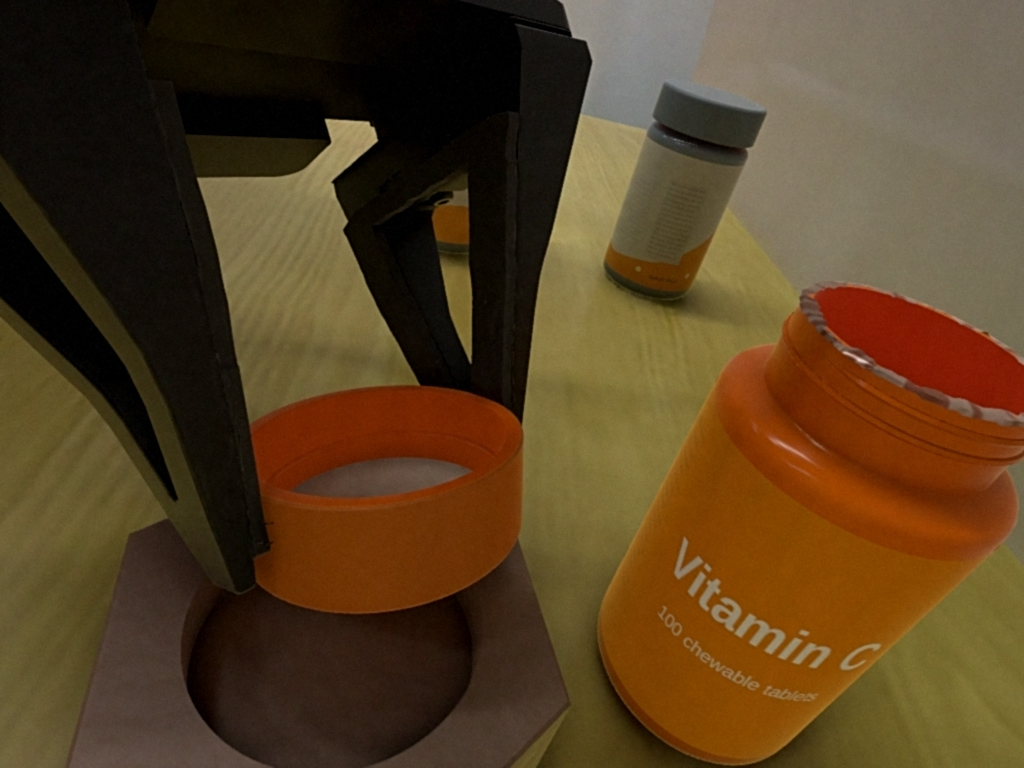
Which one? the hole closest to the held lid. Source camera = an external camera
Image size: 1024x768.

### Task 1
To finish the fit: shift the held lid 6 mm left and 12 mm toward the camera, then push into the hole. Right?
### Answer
Not yet. Tilt the held lid's rear end 10° right and 18° toward the camera, pivoting on its leading end. Then make that move, and slide it straight in.
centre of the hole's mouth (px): (342, 614)
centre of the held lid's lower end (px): (387, 524)
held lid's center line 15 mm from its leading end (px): (381, 451)
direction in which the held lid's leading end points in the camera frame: [0.00, 0.94, 0.34]
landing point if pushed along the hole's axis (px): (382, 559)
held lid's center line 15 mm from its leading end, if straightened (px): (396, 467)
